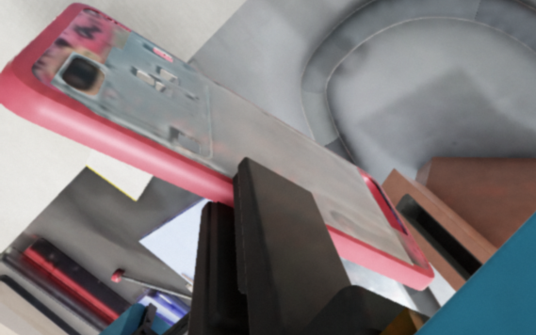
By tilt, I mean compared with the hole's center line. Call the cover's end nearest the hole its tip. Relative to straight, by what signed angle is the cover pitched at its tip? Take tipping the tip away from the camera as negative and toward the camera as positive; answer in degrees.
+4°
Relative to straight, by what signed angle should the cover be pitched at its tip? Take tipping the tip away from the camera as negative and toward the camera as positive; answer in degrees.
-4°
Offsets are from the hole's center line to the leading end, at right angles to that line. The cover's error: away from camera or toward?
Away from the camera.
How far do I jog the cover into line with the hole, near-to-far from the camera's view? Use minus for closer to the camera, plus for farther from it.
-9 mm
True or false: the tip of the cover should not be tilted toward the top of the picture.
False
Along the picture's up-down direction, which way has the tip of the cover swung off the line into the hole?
Downward
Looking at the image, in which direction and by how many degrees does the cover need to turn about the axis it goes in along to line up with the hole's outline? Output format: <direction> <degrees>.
counterclockwise 8
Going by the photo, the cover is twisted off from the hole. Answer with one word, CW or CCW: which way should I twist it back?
CCW
